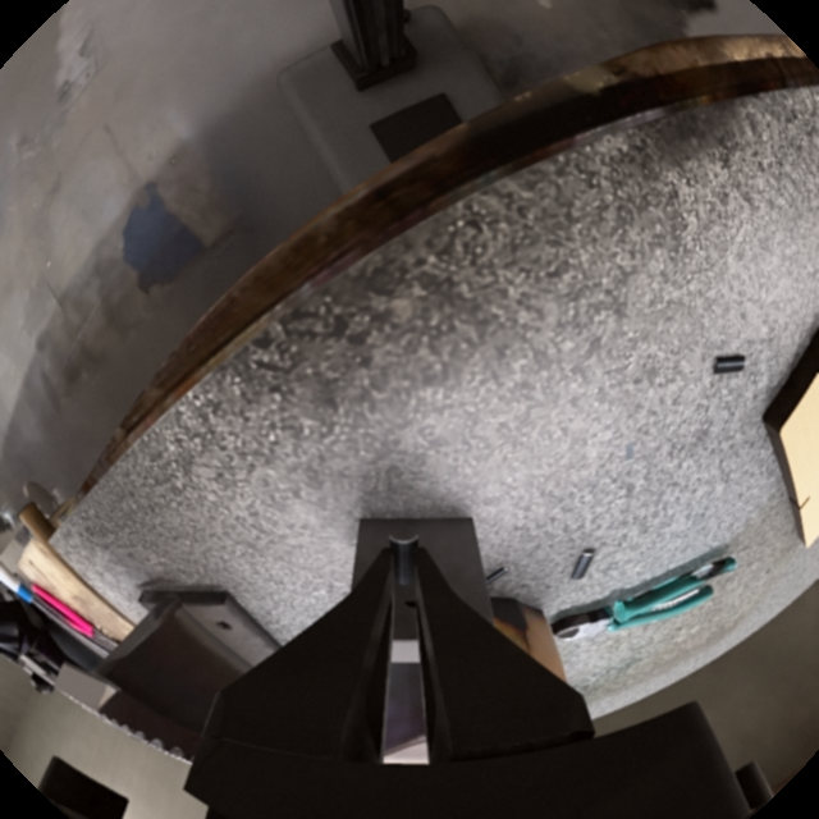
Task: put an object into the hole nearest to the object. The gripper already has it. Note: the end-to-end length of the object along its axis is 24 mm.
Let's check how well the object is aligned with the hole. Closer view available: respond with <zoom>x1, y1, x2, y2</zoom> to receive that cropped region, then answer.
<zoom>320, 490, 470, 640</zoom>
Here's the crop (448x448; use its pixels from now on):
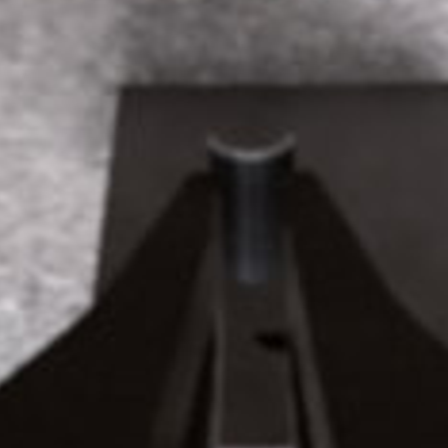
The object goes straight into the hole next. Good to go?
No. Tilt the object's rear end 4.3 degrees away from the viewer, pivoting on its leading end. Move the object 4 mm to the right and 2 mm away from the viewer. Then slide it straight in.
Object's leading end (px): (255, 274)
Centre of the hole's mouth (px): (286, 342)
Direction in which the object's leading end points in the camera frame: [0.01, 0.86, 0.51]
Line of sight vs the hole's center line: 32.9 degrees
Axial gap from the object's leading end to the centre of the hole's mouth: 18 mm
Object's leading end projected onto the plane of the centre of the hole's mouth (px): (255, 357)
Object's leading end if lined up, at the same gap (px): (290, 258)
